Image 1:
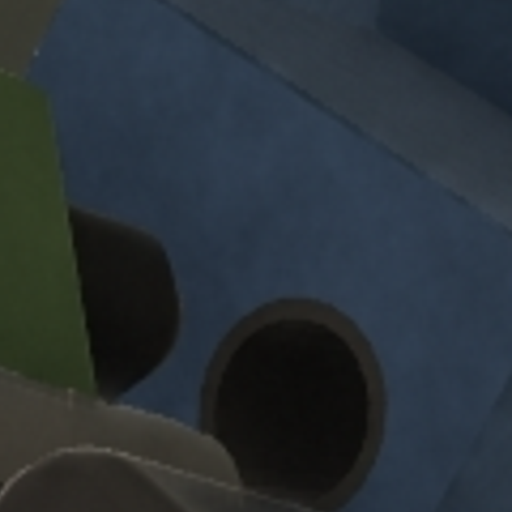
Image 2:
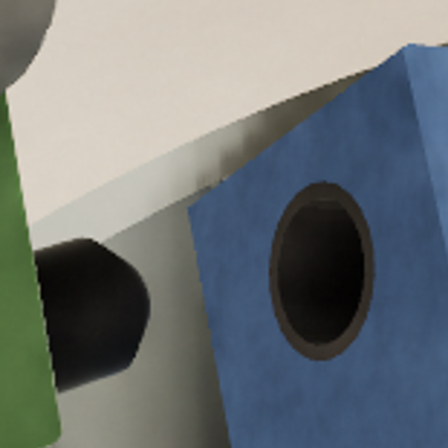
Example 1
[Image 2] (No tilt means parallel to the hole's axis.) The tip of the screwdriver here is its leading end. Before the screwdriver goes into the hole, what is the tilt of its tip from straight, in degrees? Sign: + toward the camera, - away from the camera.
-4.9°

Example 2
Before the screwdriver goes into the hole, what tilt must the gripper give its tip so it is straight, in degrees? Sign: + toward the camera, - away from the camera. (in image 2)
+4.9°

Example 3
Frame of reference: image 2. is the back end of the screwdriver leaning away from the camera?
no

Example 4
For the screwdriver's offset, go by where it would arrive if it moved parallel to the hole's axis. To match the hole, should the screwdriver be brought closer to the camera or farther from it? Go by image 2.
Closer

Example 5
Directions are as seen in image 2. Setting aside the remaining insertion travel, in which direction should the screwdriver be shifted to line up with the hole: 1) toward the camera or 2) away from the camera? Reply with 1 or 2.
1

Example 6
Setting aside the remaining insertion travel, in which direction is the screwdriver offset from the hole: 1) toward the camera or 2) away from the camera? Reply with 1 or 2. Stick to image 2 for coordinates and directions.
2

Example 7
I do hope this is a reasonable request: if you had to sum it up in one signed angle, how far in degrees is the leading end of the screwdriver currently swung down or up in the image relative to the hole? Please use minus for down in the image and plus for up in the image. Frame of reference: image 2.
+15.6°

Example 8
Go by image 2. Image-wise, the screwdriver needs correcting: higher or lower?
Higher
